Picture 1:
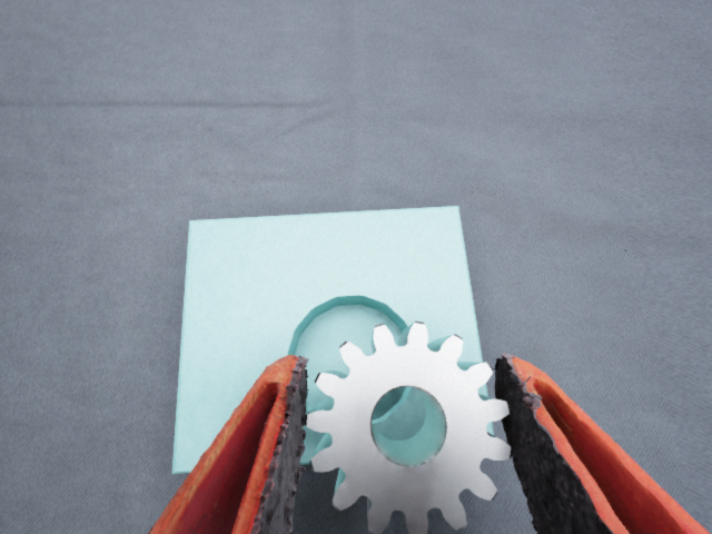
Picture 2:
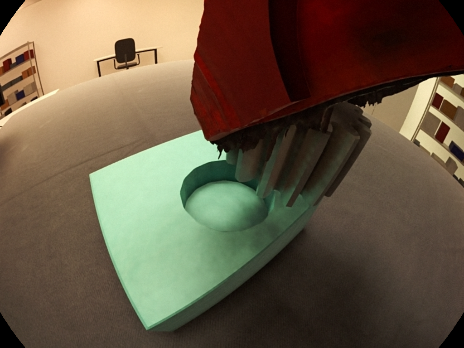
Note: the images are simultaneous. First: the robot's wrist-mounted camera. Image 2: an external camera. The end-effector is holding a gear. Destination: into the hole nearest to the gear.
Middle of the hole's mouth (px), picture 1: x=352, y=358
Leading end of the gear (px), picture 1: x=397, y=410
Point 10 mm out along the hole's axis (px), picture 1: x=352, y=355
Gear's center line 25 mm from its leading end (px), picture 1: x=408, y=424
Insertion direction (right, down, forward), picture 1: [-0.01, 0.30, 0.95]
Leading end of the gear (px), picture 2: x=284, y=158
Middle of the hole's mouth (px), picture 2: x=228, y=189
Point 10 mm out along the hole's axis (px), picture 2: x=229, y=172
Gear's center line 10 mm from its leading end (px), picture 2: x=292, y=136
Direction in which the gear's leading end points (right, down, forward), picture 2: [-0.10, 0.69, 0.72]
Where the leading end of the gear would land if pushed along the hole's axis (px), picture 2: x=270, y=200
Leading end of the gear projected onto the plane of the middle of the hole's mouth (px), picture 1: x=390, y=407

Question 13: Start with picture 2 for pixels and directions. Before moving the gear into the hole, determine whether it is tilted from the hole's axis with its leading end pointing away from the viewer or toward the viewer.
Away

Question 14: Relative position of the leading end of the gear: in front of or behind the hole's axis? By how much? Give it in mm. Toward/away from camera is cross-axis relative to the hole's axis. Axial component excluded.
In front, 0.9 mm

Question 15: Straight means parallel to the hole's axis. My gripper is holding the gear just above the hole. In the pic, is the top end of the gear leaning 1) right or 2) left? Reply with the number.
1

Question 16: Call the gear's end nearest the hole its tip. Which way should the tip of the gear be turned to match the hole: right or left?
Right
